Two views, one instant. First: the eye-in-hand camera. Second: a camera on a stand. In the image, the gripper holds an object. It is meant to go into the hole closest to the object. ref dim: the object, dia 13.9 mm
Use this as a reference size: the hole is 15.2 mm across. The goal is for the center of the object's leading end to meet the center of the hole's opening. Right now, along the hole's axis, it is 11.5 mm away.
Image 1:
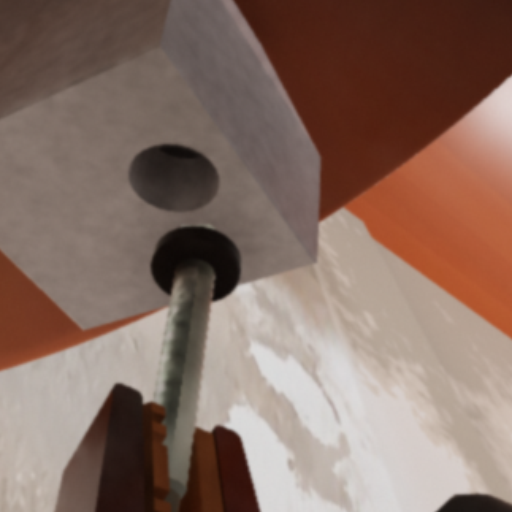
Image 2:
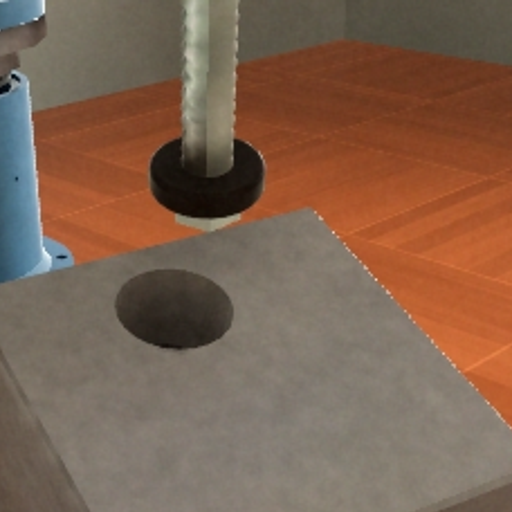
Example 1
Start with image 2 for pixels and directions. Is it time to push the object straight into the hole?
No. Swing the object's back end 5.7° right, pivoting on its leading end. Shift the object 2 mm left and 6 mm closer to the camera. Then slide it straight in.
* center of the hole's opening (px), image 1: (173, 179)
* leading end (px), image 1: (199, 243)
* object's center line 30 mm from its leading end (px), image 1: (177, 392)
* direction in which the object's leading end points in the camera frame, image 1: [0.12, -0.67, 0.73]
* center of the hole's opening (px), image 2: (174, 307)
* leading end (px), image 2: (206, 211)
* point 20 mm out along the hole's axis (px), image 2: (190, 177)
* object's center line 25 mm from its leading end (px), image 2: (209, 19)
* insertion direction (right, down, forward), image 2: [-0.10, 0.68, 0.73]
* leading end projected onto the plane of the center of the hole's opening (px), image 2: (196, 281)
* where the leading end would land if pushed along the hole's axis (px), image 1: (207, 192)
